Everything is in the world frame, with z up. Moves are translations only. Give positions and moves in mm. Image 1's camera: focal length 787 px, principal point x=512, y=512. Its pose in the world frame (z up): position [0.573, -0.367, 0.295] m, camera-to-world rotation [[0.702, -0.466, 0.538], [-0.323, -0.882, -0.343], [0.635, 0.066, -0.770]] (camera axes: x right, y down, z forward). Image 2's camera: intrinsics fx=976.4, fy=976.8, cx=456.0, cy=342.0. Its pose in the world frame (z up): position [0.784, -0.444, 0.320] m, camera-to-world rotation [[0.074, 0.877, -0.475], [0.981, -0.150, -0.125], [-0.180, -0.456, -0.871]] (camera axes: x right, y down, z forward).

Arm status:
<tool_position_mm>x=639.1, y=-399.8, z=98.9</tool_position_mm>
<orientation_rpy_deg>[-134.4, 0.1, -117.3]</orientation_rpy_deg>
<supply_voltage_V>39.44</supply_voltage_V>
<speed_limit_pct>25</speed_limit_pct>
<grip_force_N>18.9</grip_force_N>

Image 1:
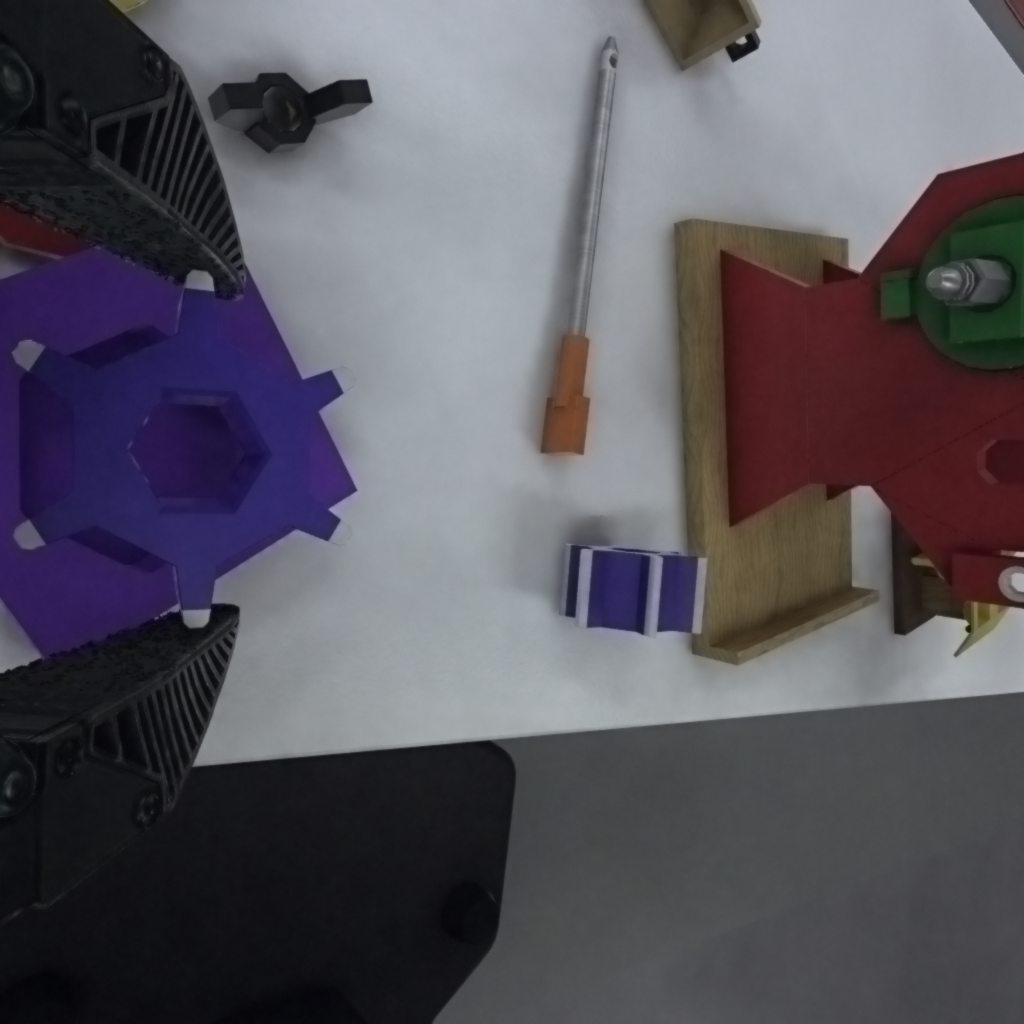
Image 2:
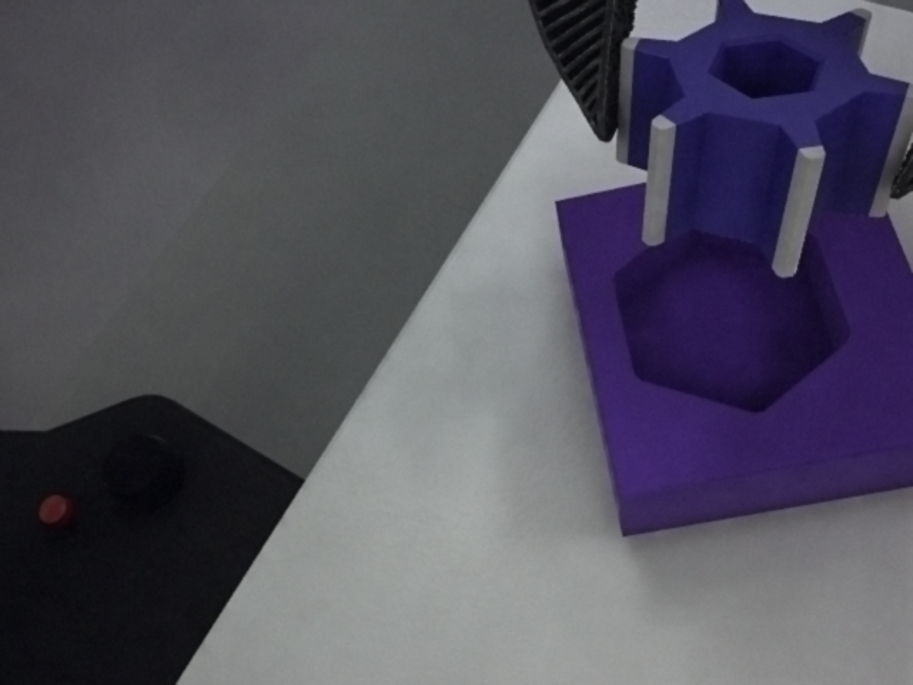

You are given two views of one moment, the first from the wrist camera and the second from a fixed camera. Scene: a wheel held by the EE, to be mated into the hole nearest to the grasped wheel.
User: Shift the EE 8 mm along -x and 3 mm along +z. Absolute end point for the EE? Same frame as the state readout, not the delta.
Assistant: x=631.1, y=-399.8, z=101.9
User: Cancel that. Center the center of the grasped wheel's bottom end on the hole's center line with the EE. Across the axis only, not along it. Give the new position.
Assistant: x=644.1, y=-402.2, z=98.9
